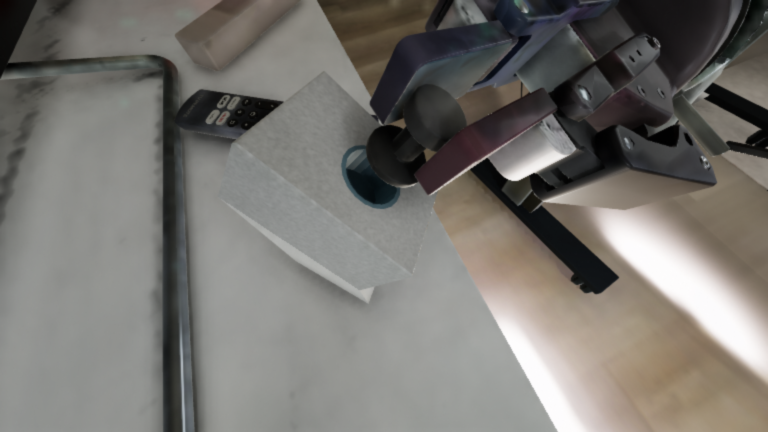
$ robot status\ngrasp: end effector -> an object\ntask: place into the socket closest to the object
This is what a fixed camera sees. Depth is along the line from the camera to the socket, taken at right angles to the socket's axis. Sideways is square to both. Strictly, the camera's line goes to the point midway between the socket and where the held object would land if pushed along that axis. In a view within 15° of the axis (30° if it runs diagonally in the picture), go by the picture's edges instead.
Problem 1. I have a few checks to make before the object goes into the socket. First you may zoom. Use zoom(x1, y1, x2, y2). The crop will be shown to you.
zoom(300, 70, 500, 270)
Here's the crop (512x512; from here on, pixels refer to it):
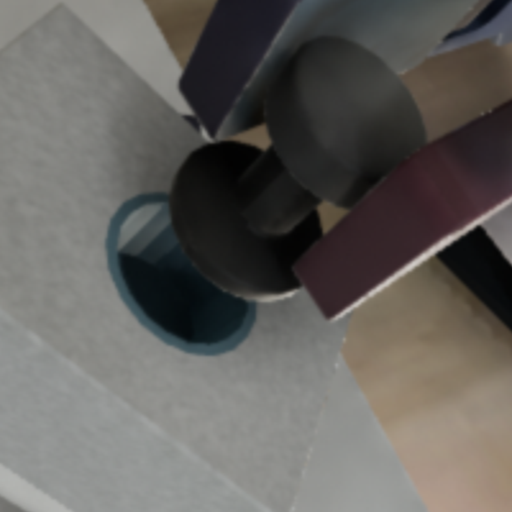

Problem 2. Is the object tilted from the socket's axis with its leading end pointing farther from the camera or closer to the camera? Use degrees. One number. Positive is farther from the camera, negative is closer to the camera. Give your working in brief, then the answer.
If it were straight, the object would be seen about 52° from end-on
It's seen about 44° from end-on
Its back end leans 52 - 44 = 8° closer to the camera, so its leading end points farther from the camera
Final answer: 8
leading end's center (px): [242, 226]
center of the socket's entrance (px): [187, 271]
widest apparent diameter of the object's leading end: 170 px
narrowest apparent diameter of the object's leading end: 122 px
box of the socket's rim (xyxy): [117, 203, 248, 343]
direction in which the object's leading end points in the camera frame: [-0.47, 0.31, 0.82]
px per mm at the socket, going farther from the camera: 5.2
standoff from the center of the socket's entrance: 12.1 mm
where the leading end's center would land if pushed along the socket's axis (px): [185, 274]
